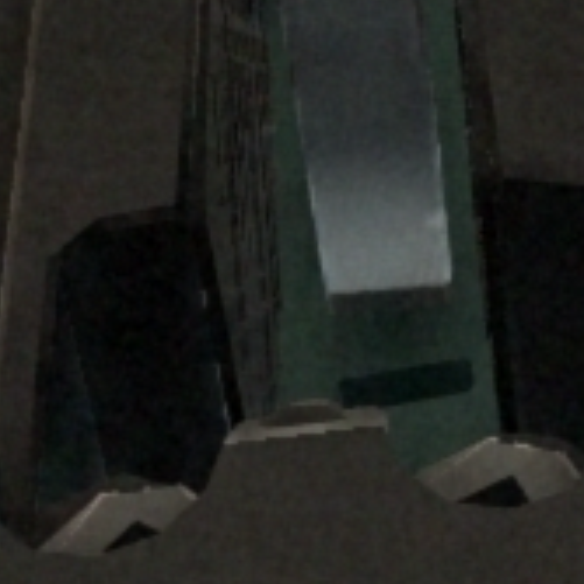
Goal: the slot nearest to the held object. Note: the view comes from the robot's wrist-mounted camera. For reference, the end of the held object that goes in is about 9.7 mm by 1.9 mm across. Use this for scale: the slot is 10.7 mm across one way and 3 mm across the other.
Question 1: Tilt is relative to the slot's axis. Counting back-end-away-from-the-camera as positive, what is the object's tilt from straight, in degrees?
3.7 degrees

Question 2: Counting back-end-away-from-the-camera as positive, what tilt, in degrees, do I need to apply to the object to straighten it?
-3.7 degrees

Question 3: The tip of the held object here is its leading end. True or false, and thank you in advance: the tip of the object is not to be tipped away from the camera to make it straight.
False

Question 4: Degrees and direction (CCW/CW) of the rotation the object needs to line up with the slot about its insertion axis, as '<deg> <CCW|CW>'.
4.9 CCW

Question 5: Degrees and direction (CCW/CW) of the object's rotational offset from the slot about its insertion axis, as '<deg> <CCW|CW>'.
4.9 CW

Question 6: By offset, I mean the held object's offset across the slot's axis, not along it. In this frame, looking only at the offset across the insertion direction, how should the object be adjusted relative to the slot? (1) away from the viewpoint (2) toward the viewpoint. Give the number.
2

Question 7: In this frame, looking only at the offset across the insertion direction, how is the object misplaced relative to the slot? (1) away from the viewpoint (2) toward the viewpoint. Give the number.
1

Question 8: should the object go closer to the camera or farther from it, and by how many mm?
closer to the camera, 7 mm
